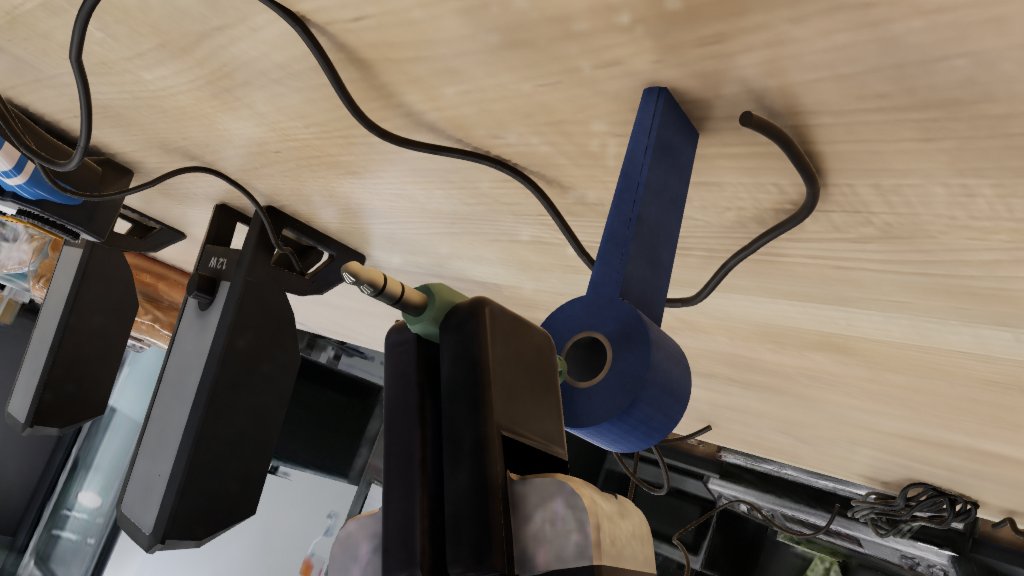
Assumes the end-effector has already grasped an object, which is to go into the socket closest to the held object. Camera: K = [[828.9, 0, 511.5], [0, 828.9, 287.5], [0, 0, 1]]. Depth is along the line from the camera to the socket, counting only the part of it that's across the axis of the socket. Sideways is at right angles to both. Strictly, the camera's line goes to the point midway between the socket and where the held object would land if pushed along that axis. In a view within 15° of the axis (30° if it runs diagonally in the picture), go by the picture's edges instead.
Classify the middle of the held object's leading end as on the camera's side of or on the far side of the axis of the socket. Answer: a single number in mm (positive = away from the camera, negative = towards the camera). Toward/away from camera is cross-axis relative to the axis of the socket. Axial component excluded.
+2.2

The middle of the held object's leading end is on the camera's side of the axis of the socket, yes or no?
No

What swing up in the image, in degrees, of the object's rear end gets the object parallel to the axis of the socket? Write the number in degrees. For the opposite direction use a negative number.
+2.5

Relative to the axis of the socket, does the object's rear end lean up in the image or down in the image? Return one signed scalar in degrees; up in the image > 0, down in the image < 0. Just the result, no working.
-2.5
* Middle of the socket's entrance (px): [585, 359]
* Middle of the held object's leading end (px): [553, 371]
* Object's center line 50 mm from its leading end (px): [349, 271]
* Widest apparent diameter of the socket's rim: 48 px
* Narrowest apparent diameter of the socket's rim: 40 px
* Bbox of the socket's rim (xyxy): [564, 336, 607, 382]
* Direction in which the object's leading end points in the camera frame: [0.55, 0.33, 0.77]
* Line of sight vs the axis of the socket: 33.1°
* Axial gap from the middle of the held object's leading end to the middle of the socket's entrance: 3.2 mm
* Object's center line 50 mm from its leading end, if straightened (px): [358, 256]
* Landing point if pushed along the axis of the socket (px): [562, 376]
